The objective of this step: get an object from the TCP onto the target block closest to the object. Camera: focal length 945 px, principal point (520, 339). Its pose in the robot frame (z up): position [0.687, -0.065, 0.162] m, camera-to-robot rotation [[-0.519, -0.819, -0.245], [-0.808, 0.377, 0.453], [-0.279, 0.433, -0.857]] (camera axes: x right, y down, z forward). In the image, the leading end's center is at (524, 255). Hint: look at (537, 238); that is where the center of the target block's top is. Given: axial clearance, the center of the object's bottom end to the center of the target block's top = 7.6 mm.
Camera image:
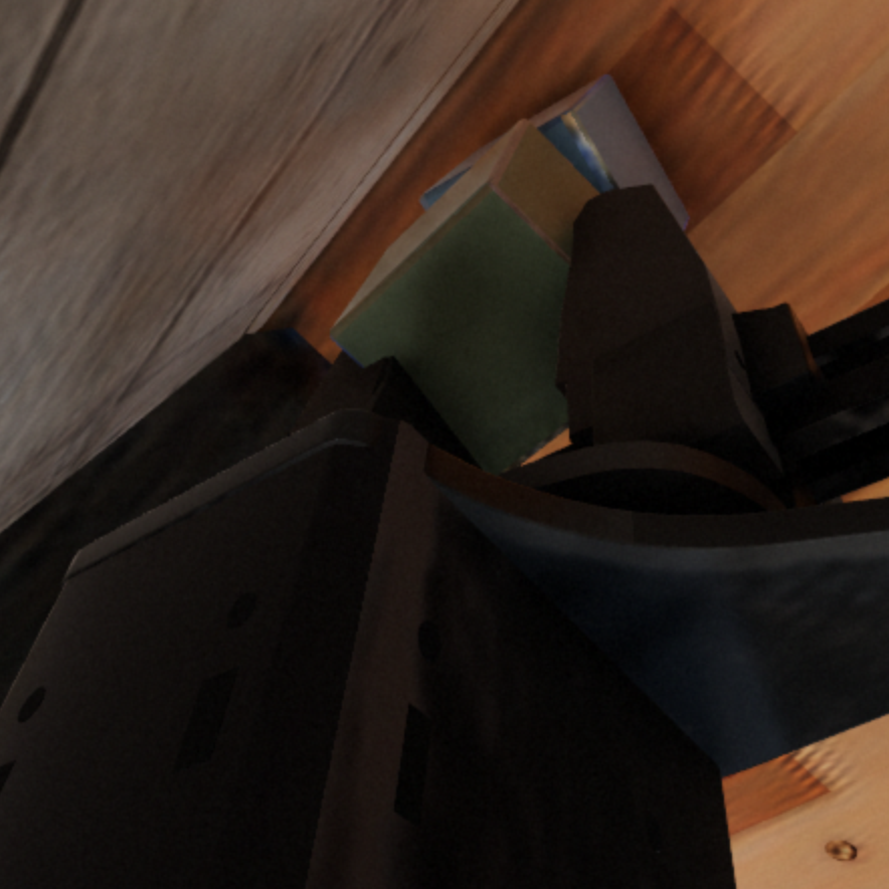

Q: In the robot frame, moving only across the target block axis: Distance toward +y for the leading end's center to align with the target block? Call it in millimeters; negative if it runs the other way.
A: 0.1

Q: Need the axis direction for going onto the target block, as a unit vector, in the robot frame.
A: [0.00, 0.00, -1.00]
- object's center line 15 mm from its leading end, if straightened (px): (493, 294)
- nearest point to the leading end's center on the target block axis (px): (524, 256)
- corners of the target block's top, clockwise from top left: (413, 199), (568, 108), (667, 279), (511, 352)

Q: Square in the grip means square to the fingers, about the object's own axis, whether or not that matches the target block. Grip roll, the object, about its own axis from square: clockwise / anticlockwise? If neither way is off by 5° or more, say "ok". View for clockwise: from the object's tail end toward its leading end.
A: anticlockwise

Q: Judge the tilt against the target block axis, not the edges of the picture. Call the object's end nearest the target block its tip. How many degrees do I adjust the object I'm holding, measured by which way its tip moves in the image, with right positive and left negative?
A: 8.5°

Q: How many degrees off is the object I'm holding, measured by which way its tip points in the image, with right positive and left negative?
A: -8.5°
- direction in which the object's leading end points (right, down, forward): [0.13, -0.45, 0.88]

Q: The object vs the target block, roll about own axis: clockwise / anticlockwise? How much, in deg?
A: anticlockwise, 12.1°

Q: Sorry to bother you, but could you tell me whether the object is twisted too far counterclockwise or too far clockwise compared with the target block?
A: Counterclockwise

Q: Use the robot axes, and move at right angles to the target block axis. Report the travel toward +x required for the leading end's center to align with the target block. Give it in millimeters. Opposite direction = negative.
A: -0.2
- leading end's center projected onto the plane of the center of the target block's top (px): (537, 237)
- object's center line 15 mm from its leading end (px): (509, 296)

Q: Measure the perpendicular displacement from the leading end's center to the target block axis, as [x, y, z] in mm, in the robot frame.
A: [-0.2, 0.1, 0.0]

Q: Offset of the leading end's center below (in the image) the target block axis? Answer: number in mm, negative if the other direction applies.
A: -0.2
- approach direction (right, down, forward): [0.28, -0.43, 0.86]
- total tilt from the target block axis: 8.5°
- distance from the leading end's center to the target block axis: 0.2 mm
